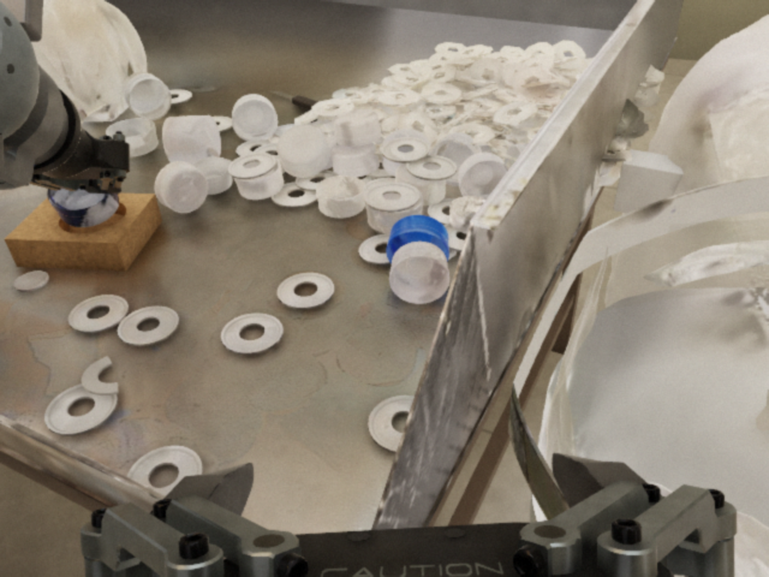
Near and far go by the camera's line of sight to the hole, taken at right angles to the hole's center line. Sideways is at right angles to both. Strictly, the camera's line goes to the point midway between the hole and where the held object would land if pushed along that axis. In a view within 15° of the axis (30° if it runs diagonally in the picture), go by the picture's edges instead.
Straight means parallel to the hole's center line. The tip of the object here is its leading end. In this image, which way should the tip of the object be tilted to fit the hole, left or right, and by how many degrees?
Left, 5.0 degrees
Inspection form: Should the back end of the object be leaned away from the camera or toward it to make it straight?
The back end should be leaned 15.9° away from the camera.
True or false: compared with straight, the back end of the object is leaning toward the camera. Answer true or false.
true
